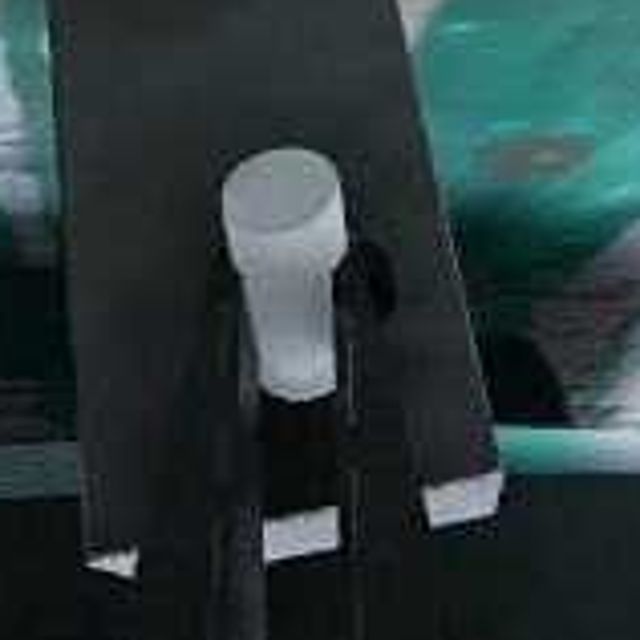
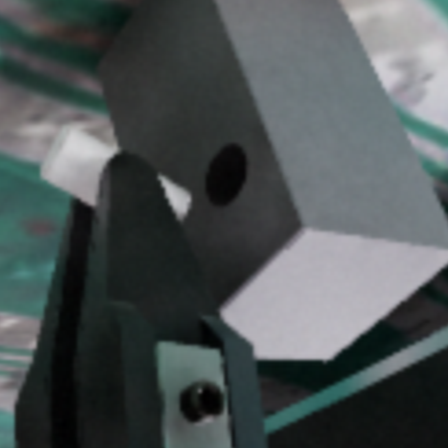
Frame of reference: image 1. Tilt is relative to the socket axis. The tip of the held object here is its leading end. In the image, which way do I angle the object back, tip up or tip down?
Tip up

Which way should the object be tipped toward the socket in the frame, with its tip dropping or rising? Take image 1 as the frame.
rising

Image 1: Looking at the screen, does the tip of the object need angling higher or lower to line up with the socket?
Higher

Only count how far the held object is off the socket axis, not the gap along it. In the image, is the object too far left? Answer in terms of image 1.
Yes

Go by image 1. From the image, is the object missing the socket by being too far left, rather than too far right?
Yes

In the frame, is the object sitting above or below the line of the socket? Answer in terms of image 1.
Below

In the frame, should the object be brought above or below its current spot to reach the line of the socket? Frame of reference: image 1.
Above

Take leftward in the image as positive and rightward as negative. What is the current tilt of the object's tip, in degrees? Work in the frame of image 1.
-4°

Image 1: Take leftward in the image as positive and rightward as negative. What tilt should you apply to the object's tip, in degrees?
4°
